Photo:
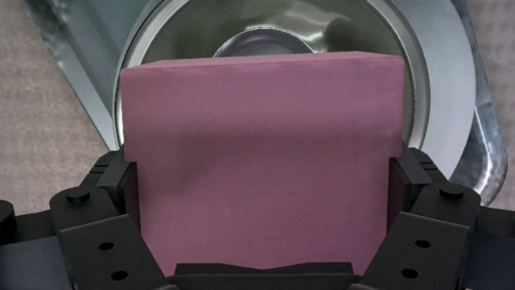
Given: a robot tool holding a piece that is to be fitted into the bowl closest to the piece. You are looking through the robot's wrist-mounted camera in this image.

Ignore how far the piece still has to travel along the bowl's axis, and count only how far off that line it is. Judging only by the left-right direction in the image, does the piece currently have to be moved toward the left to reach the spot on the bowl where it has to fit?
No

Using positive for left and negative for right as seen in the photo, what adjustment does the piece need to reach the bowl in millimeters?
-10 mm

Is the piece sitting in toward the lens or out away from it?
in

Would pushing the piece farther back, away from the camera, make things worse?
No

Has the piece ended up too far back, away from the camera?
No

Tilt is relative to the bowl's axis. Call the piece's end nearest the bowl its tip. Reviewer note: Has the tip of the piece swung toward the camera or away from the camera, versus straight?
The tip has swung 11° away from the camera.

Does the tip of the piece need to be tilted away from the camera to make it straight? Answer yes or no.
no

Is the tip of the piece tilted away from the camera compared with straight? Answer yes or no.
yes

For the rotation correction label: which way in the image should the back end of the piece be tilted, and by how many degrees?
Right, 2°

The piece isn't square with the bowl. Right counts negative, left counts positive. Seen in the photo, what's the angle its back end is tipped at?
2°

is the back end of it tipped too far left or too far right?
left
